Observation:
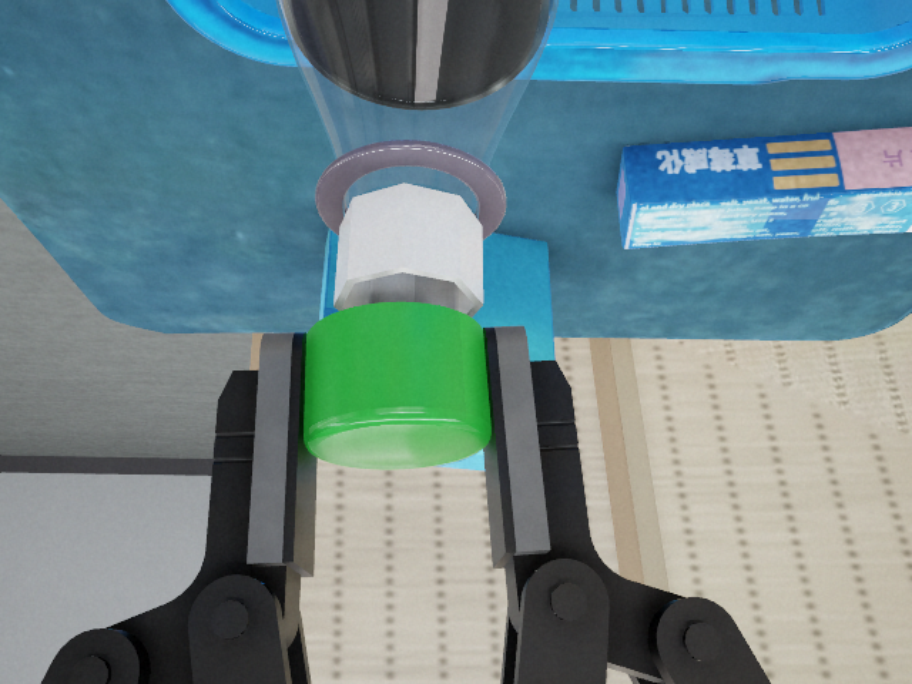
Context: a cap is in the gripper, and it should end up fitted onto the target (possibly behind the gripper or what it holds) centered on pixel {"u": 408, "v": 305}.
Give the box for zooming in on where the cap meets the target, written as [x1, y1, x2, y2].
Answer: [220, 200, 540, 520]
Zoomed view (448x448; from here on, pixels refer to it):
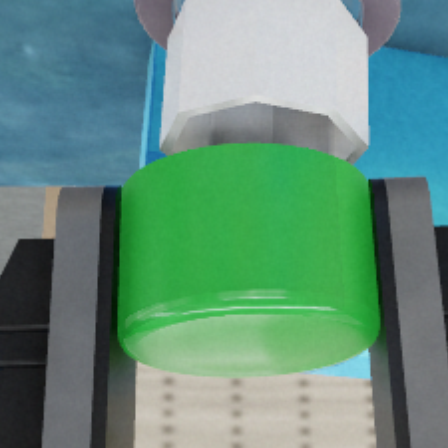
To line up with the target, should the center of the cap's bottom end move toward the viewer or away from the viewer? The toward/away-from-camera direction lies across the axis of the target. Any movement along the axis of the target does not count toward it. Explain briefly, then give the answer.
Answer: Leading end at (246, 198), target at (263, 148)
Gap along the axis ≈ 4.3 mm
Pushed straight on, it lands at (247, 167)
Its miss has a component of 19.9 px away from the viewer
Scale that way ≈ 3.71 px/mm
Offset = 19.9 / 3.71 = 5.4 mm
Answer: toward
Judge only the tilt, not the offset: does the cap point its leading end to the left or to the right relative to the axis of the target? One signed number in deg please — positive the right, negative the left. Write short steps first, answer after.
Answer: Leading end at (246, 198)
10 mm back along its center line: (248, 275)
If it were straight, that would be at (243, 274)
The difference has a component of 5.0 px to the right
At about 8.37 px/mm, that's 5.0 / 8.37 = 0.6 mm
Its back end leans asin(0.6 / 10) = 3° that way, so its leading end points to the left
Answer: -3
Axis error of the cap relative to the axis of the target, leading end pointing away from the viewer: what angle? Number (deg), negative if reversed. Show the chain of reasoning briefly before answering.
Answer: If it were straight, the cap would be seen about 65° from end-on
It's seen about 66° from end-on
Its back end leans 66 - 65 = 1° away from the viewer, so its leading end points toward the viewer
Answer: -1
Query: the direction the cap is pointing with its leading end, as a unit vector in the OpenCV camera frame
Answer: [-0.06, -0.91, 0.40]
